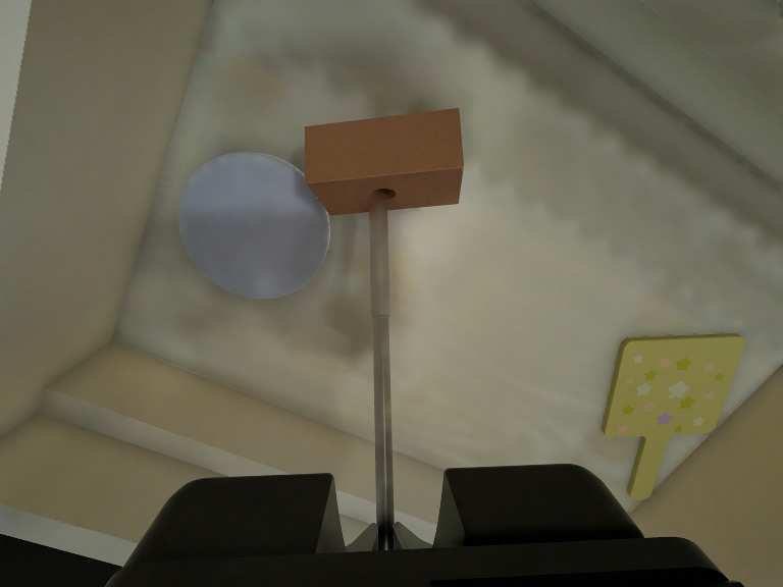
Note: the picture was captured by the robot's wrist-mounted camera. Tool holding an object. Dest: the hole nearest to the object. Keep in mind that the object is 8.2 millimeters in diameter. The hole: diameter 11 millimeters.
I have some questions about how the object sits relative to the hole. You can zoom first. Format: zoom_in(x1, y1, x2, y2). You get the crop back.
zoom_in(330, 170, 440, 280)
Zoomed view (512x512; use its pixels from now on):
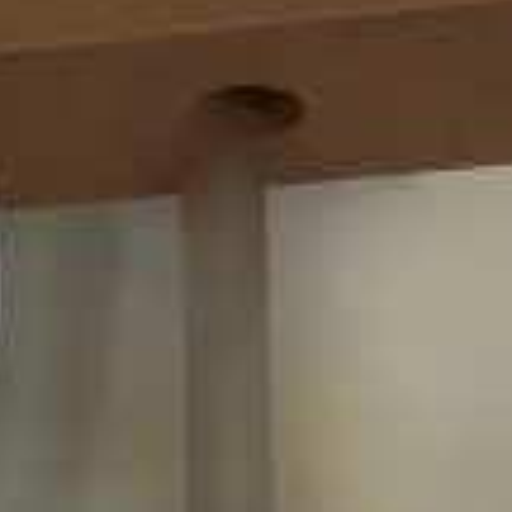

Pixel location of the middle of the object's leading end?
(223, 170)

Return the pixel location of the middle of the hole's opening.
(245, 112)

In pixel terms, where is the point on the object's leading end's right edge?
(265, 169)

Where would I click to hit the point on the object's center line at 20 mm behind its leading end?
(227, 369)

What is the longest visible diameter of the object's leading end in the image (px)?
85

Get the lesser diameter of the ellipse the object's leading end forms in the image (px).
36

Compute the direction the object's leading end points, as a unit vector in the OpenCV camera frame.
[-0.03, -0.98, 0.18]

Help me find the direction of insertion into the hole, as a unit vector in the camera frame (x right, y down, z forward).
[-0.04, -0.98, 0.17]

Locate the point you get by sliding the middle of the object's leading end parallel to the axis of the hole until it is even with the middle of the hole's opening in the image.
(221, 141)

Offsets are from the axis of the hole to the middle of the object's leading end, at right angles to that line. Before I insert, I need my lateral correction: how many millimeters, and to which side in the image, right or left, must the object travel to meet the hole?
2.4 mm, right

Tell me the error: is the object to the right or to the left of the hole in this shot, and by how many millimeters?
To the left, 2.4 millimeters

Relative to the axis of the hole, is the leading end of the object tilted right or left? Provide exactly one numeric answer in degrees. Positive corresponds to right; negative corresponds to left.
1

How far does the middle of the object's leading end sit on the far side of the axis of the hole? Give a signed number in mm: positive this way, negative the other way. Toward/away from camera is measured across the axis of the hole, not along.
6.0

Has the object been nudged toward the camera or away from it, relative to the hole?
Away from it
